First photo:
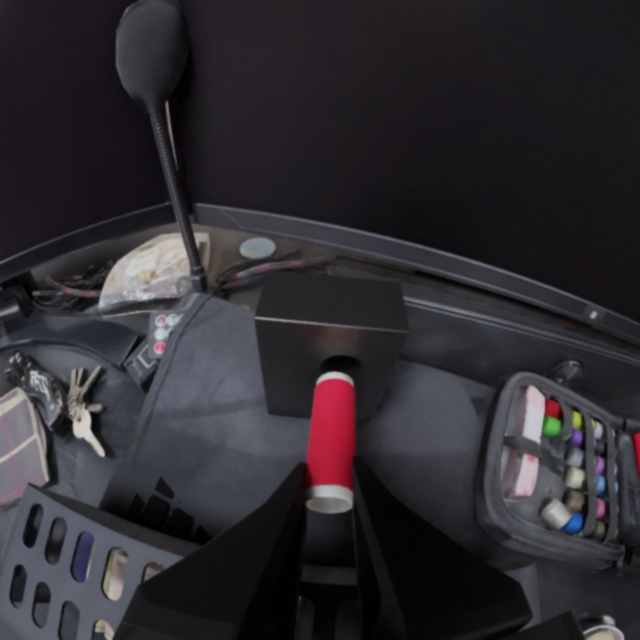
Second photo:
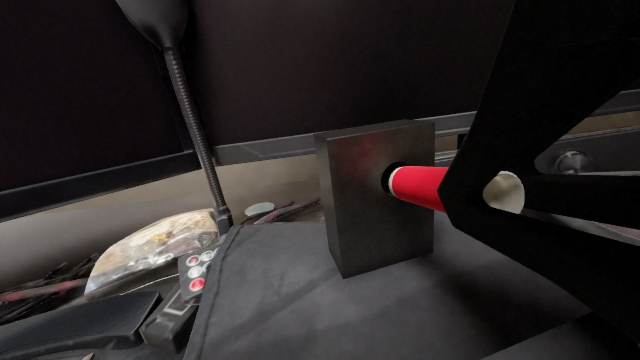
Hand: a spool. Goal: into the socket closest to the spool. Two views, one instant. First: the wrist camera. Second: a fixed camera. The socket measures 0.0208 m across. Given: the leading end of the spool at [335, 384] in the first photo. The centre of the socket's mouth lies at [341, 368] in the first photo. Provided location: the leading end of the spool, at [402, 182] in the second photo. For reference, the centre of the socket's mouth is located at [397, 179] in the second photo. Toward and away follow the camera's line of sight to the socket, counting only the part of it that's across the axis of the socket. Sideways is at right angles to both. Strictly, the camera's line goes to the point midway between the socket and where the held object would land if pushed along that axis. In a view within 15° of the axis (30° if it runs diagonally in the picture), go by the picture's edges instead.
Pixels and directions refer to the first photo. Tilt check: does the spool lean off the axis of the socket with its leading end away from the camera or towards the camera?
away

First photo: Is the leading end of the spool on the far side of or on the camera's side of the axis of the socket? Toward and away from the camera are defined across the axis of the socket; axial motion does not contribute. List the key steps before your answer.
The first photo: leading end at [335, 384], socket at [341, 368]
The second photo: leading end at [402, 182], socket at [397, 179]
Let g be the gap along the axis, d the offset away from the first photo's camera, and s the offset to the right in the first photo
s ≈ -2.7 mm
In the first photo it looks 7.2 mm out along the axis: 0.82 g + 0.58 d + 0.01 s = 7.2
In the second photo it looks 0.4 mm across the axis (down is positive): 0.77 d - 0.63 s = 0.4
Solving: g = 10.0 mm, d = -1.7 mm
Answer: camera's side

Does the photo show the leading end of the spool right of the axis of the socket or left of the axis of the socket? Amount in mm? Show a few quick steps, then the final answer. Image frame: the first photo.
Leading end at [335, 384], socket at [341, 368]
Gap along the axis ≈ 10.0 mm
Pushed straight in, it lands at [335, 366]
Its miss has a component of 5.7 px left
Scale that way ≈ 2.13 px/mm
Offset = 5.7 / 2.13 = 2.7 mm
Answer: 2.7 mm left

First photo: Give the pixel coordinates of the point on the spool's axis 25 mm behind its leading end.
[332, 429]

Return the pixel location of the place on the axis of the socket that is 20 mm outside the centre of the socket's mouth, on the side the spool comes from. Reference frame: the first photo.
[340, 406]

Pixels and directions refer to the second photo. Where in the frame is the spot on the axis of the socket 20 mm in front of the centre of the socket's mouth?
[419, 189]

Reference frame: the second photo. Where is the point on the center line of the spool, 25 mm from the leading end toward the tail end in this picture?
[433, 187]

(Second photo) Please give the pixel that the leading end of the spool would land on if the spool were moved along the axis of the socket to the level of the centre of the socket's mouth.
[393, 177]

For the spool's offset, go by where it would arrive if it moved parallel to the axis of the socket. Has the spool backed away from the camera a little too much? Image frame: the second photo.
No

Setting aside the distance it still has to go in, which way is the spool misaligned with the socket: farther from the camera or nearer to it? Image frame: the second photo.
Nearer

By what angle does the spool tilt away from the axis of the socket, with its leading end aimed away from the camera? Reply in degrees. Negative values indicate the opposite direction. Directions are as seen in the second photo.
+7

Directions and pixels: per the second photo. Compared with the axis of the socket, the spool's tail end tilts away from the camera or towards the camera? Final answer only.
towards
